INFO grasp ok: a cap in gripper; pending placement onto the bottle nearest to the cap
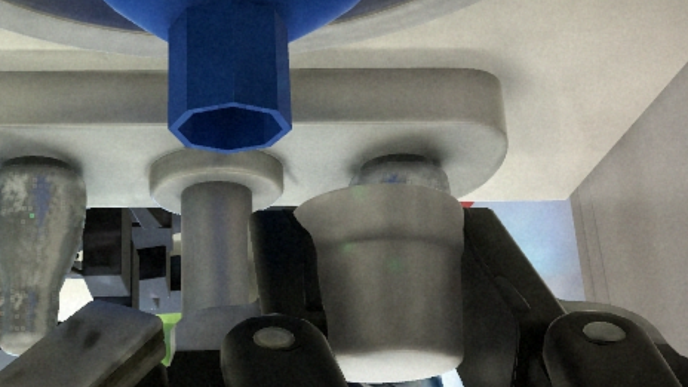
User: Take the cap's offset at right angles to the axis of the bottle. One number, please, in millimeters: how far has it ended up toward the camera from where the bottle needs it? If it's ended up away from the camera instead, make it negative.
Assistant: +9.1 mm
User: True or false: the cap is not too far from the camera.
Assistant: True
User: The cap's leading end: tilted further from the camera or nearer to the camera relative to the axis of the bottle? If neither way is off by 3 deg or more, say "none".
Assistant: none
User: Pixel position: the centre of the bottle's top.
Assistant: (230, 129)
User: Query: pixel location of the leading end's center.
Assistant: (376, 214)
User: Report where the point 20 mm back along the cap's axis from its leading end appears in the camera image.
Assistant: (385, 347)
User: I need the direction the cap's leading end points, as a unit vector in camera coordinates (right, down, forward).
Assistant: [-0.02, -0.91, 0.41]
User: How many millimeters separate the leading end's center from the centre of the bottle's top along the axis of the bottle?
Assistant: 19.4 mm
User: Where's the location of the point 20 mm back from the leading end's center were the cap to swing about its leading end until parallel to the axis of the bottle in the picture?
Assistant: (386, 347)
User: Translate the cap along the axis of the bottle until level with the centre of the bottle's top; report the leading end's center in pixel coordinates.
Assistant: (366, 97)
